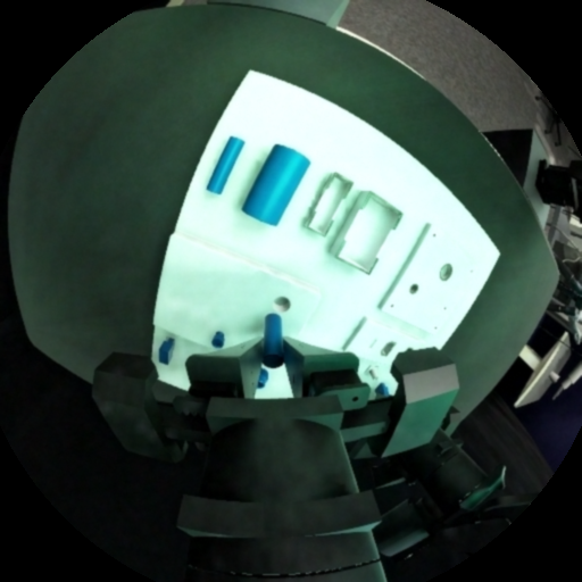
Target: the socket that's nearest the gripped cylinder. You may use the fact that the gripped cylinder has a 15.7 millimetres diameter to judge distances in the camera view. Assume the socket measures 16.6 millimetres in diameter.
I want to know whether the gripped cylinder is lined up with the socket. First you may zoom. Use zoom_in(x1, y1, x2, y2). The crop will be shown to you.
zoom_in(220, 270, 340, 390)
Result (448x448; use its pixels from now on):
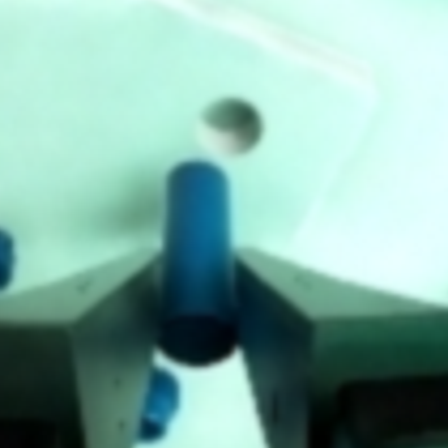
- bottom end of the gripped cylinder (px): x=196, y=185
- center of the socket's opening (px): x=229, y=128
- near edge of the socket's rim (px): x=228, y=98
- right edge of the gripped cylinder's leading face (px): x=230, y=184
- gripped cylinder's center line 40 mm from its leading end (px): x=197, y=309
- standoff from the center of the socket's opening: 17 mm

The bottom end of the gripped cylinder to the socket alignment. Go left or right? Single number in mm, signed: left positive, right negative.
-9

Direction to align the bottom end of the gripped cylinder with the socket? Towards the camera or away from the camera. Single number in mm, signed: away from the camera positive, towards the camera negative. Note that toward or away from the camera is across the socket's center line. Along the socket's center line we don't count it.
-5

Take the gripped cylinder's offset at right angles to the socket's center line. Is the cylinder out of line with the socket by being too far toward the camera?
No

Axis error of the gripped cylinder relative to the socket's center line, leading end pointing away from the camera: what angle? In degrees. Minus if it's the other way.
-6

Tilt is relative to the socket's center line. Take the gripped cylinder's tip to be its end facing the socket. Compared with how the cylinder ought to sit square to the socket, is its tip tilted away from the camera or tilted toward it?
Toward it
